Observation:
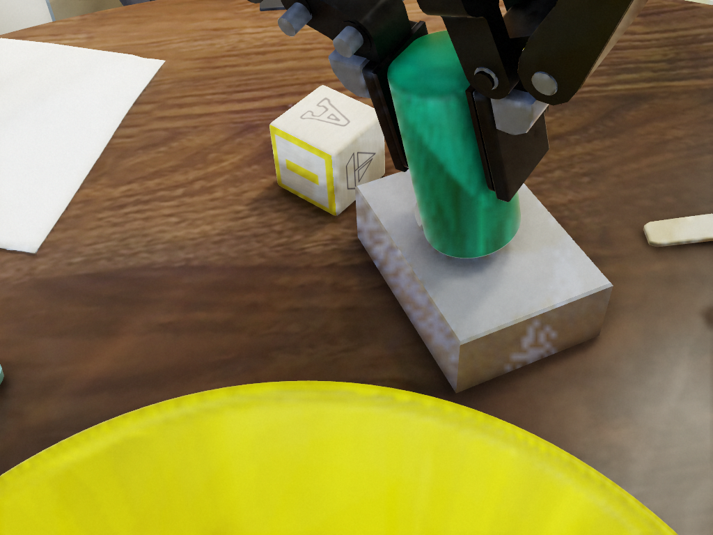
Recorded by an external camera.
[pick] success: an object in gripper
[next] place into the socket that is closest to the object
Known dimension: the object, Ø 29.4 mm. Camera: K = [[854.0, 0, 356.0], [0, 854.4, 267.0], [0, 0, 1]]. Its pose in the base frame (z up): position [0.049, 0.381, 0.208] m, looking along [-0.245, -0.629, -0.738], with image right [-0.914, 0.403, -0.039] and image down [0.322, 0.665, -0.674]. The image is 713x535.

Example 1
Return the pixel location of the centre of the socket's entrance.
(462, 211)
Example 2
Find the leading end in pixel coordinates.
(471, 223)
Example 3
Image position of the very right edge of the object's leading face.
(521, 221)
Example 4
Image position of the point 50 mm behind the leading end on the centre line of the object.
(448, 90)
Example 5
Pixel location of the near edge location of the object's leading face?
(469, 260)
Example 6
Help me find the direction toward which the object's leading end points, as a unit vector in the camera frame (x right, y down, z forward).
[0.22, 0.66, 0.72]
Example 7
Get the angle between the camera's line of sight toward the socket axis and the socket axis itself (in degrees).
46°
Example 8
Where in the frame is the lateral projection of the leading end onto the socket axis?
(463, 194)
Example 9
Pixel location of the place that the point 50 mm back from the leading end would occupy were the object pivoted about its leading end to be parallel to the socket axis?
(483, 86)
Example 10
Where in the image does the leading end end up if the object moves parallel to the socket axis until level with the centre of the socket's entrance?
(470, 241)
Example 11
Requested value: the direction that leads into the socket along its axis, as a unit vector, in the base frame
[0.00, 0.00, -1.00]
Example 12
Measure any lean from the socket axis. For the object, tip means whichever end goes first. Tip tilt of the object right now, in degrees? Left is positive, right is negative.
-10°
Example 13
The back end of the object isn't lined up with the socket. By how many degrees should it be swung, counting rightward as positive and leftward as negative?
+10°
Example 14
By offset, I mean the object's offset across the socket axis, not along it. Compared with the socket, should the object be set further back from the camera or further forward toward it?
Further back
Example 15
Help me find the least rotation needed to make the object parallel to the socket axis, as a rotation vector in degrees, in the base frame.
[-4, -10, 0]
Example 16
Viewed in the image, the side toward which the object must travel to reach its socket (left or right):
Left
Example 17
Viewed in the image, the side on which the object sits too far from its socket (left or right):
Right
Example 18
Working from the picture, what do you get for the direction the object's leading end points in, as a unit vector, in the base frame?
[-0.17, 0.07, -0.98]
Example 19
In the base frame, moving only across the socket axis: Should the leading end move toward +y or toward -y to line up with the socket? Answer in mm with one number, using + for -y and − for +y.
12.6
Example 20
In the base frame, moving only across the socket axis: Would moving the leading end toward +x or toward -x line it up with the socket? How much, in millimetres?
-x, 4.0 mm
